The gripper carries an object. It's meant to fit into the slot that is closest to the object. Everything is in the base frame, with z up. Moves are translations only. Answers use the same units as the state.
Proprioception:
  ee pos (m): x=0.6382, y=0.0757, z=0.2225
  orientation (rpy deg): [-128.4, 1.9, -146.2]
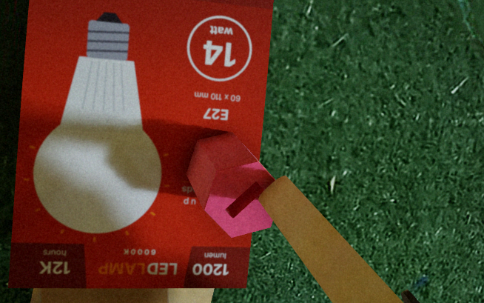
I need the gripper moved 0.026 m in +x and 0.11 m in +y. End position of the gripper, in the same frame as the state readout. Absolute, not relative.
x=0.6642, y=0.1857, z=0.2225
